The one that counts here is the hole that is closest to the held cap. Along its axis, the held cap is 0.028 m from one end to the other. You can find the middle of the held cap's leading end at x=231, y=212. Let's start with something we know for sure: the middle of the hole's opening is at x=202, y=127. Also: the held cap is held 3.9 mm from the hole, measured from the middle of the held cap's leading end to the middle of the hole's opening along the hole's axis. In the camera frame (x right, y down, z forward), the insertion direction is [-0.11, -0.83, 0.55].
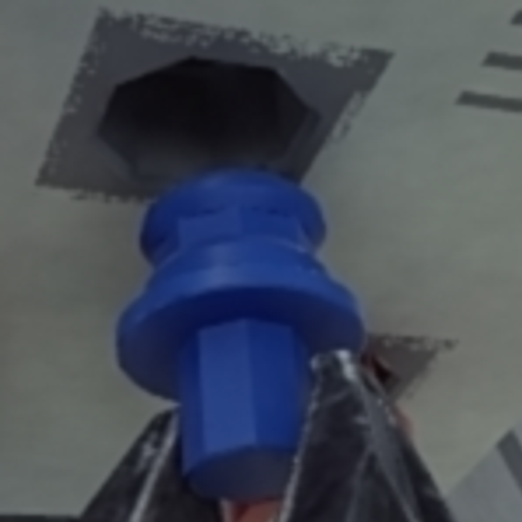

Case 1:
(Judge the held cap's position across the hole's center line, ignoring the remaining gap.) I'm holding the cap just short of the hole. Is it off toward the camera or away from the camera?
It's off away from the camera.
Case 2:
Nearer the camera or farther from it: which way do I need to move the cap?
Nearer the camera.
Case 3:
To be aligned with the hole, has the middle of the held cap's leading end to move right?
no
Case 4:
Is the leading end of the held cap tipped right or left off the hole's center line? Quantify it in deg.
1° right
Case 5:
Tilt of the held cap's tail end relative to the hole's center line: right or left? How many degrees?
1° left
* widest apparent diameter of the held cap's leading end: 176 px
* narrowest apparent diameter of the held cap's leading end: 98 px
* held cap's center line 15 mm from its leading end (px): x=241, y=346
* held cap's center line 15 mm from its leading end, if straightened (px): x=243, y=348
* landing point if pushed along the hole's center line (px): x=228, y=178
